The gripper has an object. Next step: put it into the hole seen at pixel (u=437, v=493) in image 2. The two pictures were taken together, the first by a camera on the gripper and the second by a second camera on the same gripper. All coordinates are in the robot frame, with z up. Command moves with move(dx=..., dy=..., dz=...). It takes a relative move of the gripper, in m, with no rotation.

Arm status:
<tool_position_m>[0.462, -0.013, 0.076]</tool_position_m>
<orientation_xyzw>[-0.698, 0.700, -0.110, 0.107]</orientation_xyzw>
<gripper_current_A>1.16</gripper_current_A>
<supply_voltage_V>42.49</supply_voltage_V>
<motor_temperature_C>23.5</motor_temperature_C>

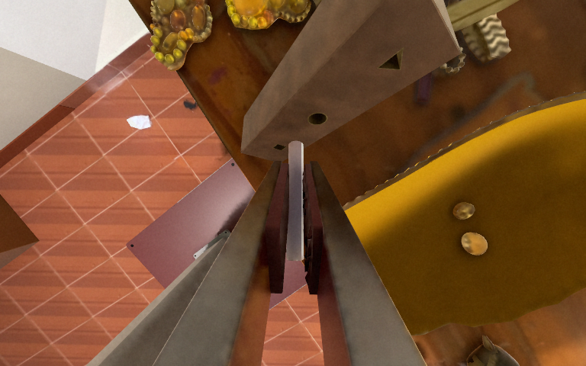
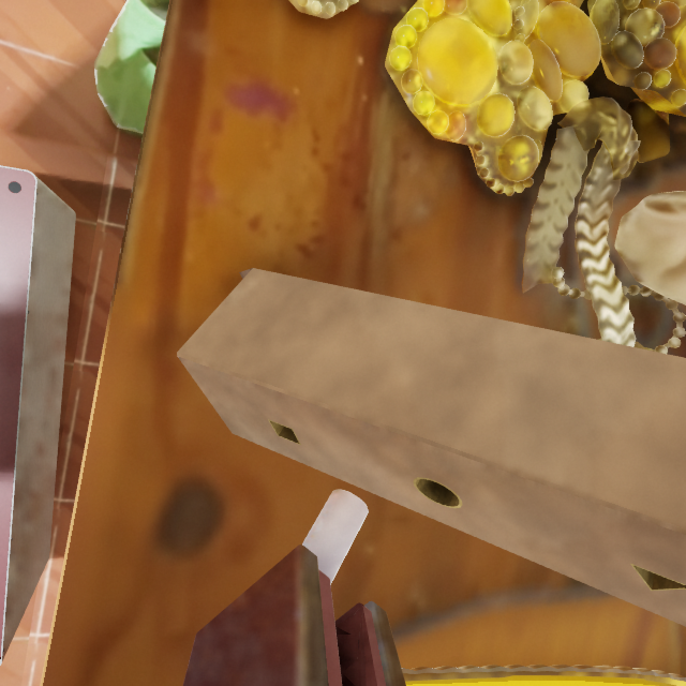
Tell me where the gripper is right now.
[0.462, -0.013, 0.076]
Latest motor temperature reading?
23.5 C
